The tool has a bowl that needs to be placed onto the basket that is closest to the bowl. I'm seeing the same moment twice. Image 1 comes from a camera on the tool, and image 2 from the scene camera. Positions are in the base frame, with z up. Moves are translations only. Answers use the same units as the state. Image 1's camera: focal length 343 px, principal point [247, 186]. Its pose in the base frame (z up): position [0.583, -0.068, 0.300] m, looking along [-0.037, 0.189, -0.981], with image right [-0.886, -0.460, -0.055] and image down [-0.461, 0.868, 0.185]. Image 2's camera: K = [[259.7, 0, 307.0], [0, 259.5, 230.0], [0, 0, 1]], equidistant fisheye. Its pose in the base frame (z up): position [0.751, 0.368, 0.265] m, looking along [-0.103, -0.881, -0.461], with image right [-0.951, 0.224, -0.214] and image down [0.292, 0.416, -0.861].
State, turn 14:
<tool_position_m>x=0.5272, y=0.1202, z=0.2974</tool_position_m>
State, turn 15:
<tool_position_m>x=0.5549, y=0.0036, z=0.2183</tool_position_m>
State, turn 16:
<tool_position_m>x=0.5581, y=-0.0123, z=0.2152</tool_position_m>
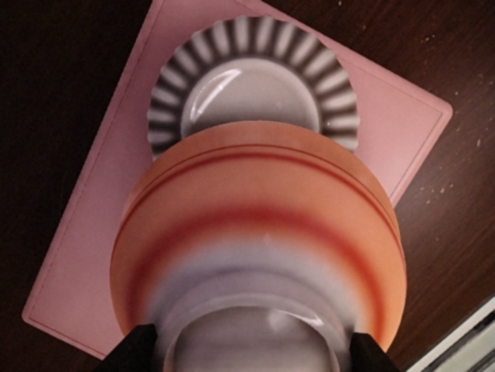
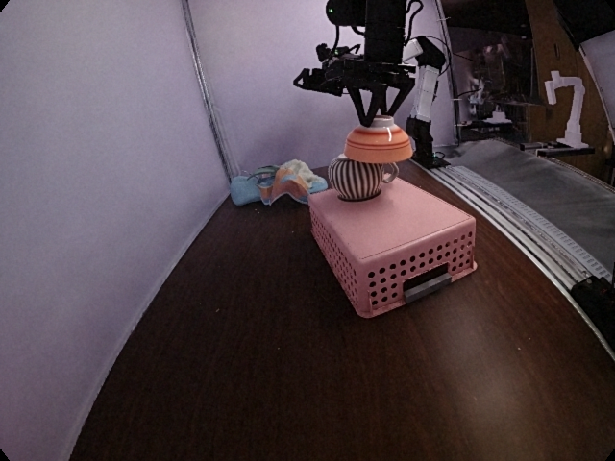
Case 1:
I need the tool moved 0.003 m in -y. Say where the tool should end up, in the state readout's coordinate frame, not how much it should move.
x=0.5581, y=-0.0153, z=0.2152
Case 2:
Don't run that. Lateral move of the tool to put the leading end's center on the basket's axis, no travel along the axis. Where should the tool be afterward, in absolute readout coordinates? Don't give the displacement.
x=0.5787, y=0.0098, z=0.2152
